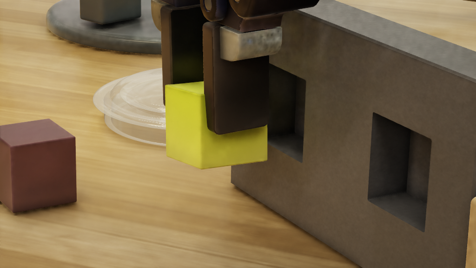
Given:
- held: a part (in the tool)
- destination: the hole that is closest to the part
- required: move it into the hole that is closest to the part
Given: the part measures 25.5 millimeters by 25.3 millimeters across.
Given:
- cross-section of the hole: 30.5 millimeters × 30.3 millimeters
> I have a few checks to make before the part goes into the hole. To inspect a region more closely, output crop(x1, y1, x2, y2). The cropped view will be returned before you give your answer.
crop(150, 0, 360, 210)
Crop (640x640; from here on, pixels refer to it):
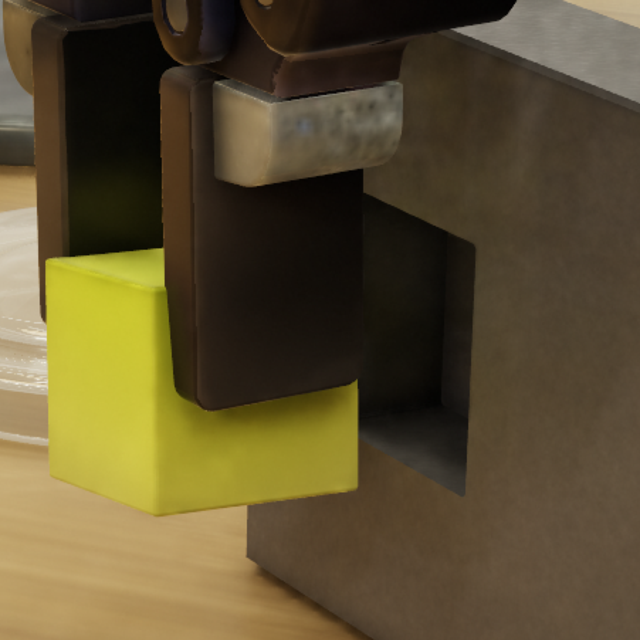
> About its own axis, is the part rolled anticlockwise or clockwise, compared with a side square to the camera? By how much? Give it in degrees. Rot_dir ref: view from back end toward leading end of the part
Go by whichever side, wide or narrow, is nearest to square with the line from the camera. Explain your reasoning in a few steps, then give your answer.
Across its leading end, its midline runs from [300, 252] to [301, 471]
Square to the camera, that would run from [288, 252] to [313, 472]
So it's rolled about 12° clockwise
=> clockwise, 12°
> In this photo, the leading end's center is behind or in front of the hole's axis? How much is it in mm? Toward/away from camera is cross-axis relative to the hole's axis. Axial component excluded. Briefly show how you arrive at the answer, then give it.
Leading end at [301, 362], hole at [400, 337]
Gap along the axis ≈ 14.8 mm
Pushed straight in, it lands at [410, 345]
Its miss has a component of 8.4 px toward the viewer
Scale that way ≈ 4.39 px/mm
Offset = 8.4 / 4.39 = 1.9 mm
=> in front, 1.9 mm
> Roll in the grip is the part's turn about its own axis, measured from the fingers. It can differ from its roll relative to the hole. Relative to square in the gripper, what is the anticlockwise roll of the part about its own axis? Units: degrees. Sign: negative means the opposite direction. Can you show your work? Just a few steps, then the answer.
Across its leading end, its midline runs from [300, 252] to [301, 471]
Square in the fingers, that would run from [307, 254] to [295, 468]
So it's rolled about 6° anticlockwise
=> 6
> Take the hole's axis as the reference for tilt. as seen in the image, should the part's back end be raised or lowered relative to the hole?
it should be lowered.
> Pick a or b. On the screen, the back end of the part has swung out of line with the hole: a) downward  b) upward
b
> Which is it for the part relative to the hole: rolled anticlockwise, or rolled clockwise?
anticlockwise
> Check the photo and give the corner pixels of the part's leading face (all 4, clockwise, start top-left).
[244, 238], [359, 267], [360, 491], [246, 452]
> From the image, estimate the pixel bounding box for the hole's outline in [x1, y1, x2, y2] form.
[330, 180, 476, 498]
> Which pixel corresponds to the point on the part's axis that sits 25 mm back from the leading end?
[109, 384]
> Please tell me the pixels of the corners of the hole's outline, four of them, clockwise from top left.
[338, 180], [476, 245], [465, 498], [330, 422]
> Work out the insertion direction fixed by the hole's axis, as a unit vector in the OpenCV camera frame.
[0.87, -0.14, 0.48]
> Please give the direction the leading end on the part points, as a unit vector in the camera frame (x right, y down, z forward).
[0.86, -0.10, 0.50]
